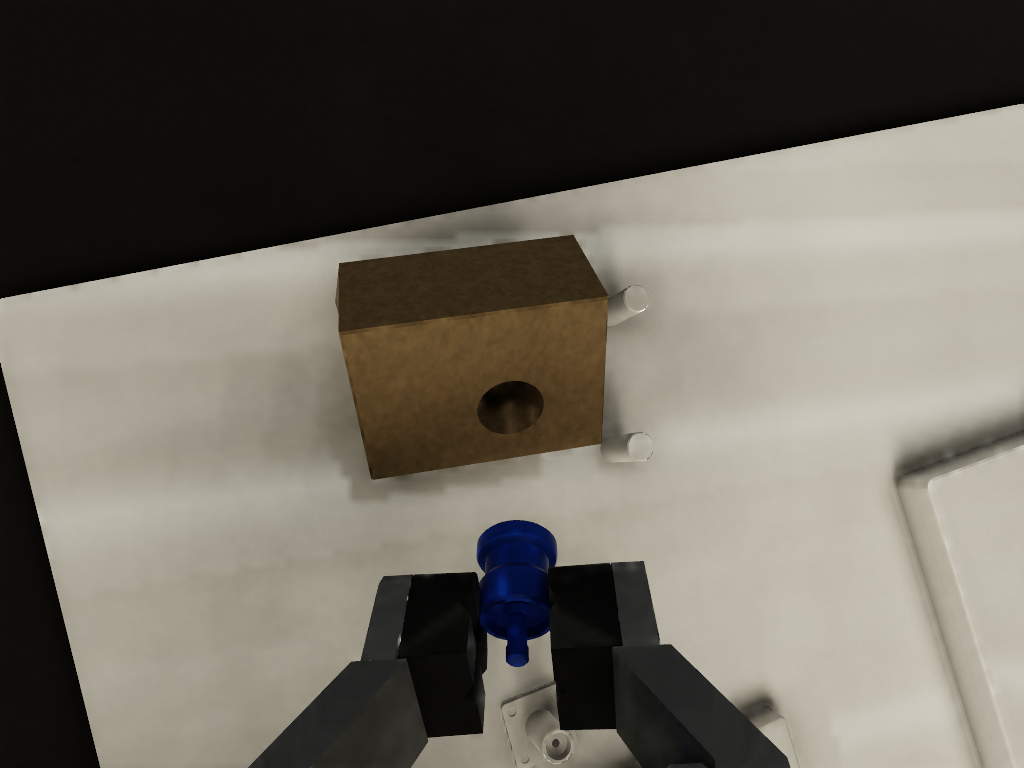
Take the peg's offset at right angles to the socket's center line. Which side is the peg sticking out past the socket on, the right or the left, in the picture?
left
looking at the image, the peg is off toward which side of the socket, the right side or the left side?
the left side
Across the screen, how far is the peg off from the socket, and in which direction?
5.6 mm to the left
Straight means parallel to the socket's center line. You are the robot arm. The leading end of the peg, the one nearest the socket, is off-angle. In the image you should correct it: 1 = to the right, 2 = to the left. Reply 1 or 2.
2
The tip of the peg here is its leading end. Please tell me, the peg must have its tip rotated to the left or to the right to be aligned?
To the left.
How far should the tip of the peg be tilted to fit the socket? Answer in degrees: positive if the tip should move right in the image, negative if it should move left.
-11°
